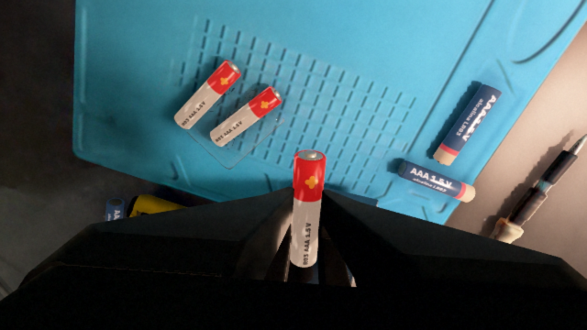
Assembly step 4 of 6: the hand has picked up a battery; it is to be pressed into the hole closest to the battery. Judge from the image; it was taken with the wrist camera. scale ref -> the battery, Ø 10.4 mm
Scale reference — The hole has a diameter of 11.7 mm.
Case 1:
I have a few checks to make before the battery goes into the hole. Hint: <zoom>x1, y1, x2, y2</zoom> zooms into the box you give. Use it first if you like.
<zoom>240, 160, 390, 310</zoom>
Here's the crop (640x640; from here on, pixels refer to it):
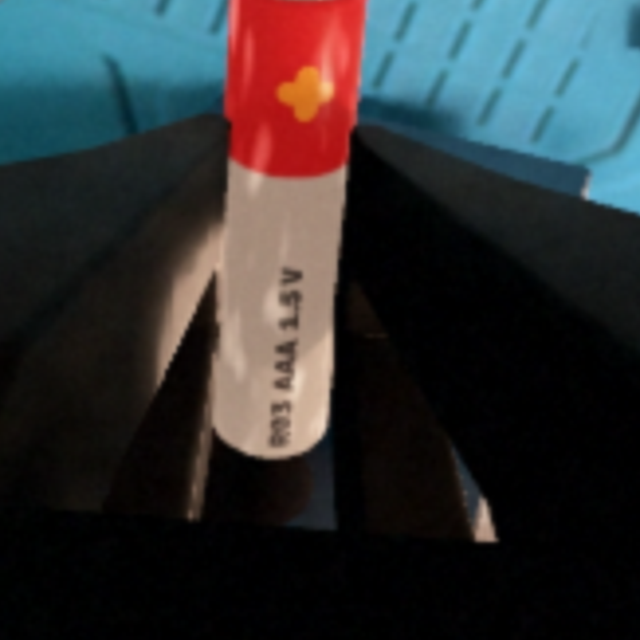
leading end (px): (268, 420)
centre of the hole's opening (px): (246, 479)
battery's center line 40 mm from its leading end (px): (297, 13)
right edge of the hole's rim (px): (313, 485)
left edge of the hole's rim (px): (179, 474)
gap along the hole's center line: 2.6 mm
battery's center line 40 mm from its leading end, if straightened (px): (296, 13)
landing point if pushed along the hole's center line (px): (267, 443)

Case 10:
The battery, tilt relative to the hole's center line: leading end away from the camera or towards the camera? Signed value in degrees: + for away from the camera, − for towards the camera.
0

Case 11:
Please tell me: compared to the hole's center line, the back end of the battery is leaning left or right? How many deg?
0°

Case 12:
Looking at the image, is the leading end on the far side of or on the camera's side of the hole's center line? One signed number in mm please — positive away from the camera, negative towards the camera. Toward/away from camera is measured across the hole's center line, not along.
4.6

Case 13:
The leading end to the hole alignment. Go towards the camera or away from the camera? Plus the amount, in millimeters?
towards, 4.6 mm
